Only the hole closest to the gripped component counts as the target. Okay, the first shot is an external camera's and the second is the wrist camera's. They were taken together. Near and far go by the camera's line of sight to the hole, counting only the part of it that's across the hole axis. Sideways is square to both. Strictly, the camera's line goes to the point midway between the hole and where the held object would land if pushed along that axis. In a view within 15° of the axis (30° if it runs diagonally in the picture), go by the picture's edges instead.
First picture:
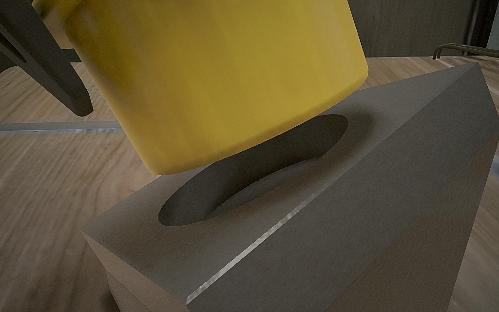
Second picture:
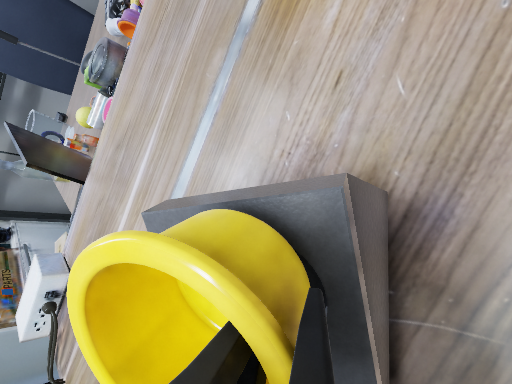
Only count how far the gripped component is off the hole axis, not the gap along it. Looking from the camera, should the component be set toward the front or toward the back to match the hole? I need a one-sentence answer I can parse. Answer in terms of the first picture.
It should be set toward the back.
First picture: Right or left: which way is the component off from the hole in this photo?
It's off to the right.
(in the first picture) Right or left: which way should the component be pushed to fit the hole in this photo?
It should be pushed to the left.
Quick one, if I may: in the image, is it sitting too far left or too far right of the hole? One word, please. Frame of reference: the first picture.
right
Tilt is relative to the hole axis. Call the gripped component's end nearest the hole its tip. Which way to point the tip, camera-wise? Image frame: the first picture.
Away from the camera.
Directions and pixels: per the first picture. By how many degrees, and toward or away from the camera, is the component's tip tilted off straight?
1.6 degrees, toward the camera.
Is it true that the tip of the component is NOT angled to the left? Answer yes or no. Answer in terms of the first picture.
no
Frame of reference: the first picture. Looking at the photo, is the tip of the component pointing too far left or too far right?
It's pointing too far left.
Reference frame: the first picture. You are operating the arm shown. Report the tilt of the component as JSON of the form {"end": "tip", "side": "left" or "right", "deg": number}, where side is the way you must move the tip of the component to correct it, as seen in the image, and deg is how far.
{"end": "tip", "side": "right", "deg": 3.2}
